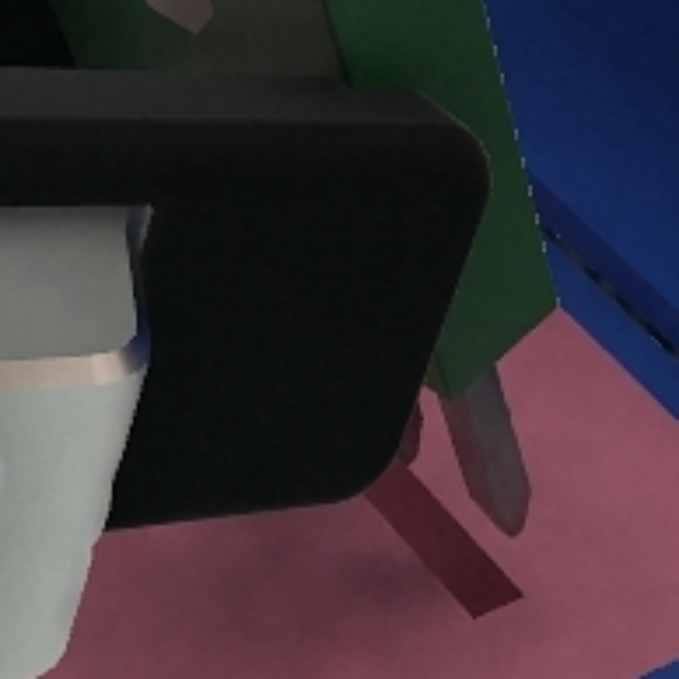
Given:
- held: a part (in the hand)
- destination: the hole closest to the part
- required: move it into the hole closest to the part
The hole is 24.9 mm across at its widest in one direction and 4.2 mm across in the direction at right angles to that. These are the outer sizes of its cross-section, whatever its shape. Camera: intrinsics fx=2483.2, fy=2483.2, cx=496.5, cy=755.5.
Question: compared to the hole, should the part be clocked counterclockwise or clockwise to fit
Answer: clockwise
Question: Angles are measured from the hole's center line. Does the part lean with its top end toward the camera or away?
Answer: toward
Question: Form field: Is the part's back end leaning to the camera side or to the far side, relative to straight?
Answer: The back end leans 8° to the camera side.
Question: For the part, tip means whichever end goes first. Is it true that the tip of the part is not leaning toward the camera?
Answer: Yes
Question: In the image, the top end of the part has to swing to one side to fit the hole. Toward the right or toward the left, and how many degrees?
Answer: Toward the right, 14°
